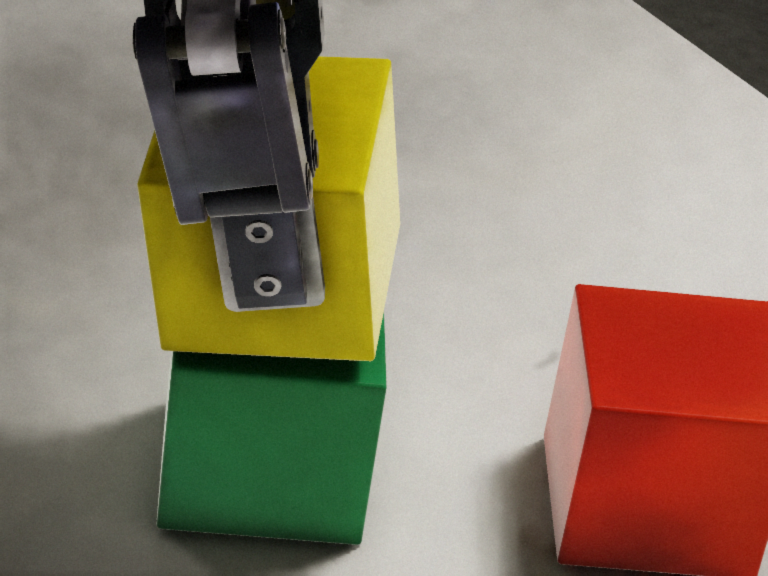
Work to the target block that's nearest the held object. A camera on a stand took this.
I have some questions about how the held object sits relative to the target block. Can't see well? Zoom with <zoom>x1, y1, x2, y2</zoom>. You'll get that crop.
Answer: <zoom>70, 80, 480, 490</zoom>
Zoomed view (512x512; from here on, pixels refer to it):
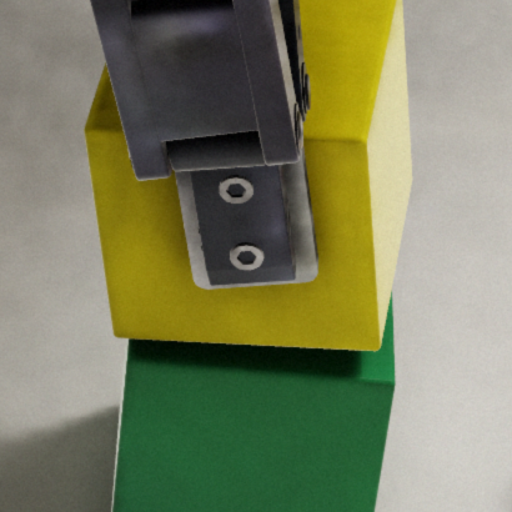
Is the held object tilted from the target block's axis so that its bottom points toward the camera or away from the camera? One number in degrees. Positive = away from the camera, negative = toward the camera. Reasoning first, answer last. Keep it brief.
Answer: Bottom at [266, 258]
10 mm back along its center line: [262, 217]
If it were straight, that would be at [272, 214]
The difference has a component of 2.9 px toward the camera
At about 3.11 px/mm, that's 2.9 / 3.11 = 0.9 mm
Its upper end leans asin(0.9 / 10) = 5° that way, so its bottom points away from the camera
Final answer: 5
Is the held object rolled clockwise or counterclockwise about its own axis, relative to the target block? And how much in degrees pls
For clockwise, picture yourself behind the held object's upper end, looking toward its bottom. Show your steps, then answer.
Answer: Across its bottom, its midline runs from [137, 252] to [397, 264]
Matched to the target block, that would run from [135, 264] to [398, 251]
So it's rolled about 8° clockwise
Final answer: Clockwise, 8°
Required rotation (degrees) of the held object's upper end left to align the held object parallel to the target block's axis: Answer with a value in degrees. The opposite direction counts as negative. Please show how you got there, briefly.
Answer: Bottom at [266, 258]
10 mm back along its center line: [262, 217]
If it were straight, that would be at [272, 214]
The difference has a component of 9.1 px left
At about 5.41 px/mm, that's 9.1 / 5.41 = 1.7 mm
Its upper end leans asin(1.7 / 10) = 10° that way, so its bottom points right
Final answer: -10
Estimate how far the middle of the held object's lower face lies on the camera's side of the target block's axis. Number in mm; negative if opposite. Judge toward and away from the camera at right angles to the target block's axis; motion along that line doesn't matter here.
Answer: -0.2
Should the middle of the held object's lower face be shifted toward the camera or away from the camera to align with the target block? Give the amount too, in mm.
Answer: Toward, 0.2 mm
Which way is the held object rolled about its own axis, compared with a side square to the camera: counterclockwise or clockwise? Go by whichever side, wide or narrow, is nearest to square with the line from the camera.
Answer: Clockwise
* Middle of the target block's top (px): [263, 291]
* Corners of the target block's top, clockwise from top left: [138, 203], [391, 226], [397, 384], [125, 360]
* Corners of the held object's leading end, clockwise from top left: [161, 169], [413, 180], [380, 353], [112, 340]
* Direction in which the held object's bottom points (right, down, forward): [0.05, 0.75, 0.65]
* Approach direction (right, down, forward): [-0.13, 0.80, 0.58]
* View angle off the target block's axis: 53°
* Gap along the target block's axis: 7.5 mm
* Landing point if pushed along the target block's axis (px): [262, 290]
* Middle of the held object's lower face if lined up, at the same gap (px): [268, 258]
